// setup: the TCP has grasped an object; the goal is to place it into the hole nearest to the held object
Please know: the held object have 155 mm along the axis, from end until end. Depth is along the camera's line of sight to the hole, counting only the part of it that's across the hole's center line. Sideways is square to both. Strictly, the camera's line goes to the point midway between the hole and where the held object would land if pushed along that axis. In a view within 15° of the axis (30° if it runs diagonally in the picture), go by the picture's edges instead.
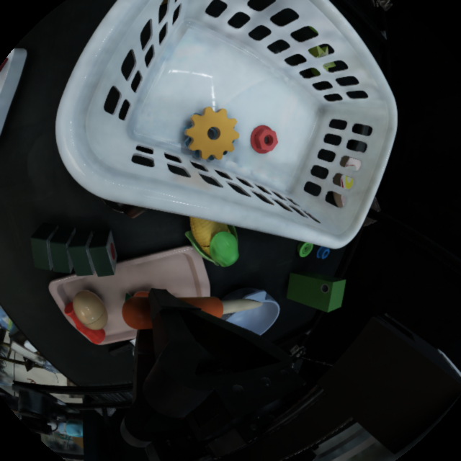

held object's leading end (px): (257, 302)
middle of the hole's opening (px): (324, 288)
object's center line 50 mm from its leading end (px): (232, 306)
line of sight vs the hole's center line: 32°
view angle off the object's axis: 29°
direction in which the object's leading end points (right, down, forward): [0.59, 0.23, 0.77]
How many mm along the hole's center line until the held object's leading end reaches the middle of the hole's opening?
Unclear from this far: roughly 130 to 165 mm. A closer look would help.
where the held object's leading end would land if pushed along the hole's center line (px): (327, 288)
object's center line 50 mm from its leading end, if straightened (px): (219, 307)
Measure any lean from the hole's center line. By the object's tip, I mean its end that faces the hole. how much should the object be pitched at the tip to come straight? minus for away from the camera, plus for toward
+23°
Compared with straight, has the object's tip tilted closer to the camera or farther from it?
Farther from the camera.
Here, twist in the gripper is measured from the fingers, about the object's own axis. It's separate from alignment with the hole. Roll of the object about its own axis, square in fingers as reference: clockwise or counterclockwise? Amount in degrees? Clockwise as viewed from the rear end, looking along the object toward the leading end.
Can't tell exactly from this view: somewhere between 13° counterclockwise and 50° counterclockwise. I'd look again from closer, or from another side.
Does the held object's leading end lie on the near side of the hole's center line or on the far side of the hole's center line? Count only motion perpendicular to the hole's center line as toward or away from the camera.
near side
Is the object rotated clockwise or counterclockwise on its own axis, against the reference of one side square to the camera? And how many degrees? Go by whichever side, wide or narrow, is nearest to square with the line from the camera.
Hard to tell from this view: somewhere between 33° clockwise and 4° counterclockwise. A closer look or another angle would help.
